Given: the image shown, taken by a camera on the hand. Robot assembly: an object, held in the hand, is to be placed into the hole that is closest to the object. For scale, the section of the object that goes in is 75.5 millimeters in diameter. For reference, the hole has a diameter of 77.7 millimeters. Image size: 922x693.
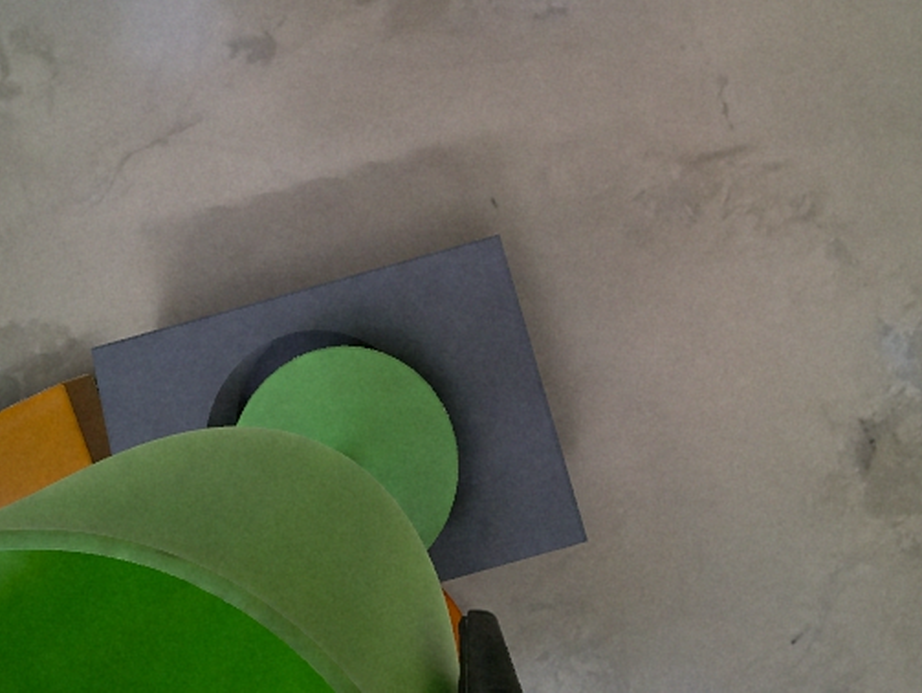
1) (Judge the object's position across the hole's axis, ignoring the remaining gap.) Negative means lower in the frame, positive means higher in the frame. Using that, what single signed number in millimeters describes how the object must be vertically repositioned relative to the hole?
+3 mm

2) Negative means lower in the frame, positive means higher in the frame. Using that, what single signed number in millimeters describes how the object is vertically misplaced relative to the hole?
-3 mm

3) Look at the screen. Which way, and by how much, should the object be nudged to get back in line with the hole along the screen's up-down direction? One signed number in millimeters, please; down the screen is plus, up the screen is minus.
-3 mm

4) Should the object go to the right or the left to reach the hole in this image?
The left
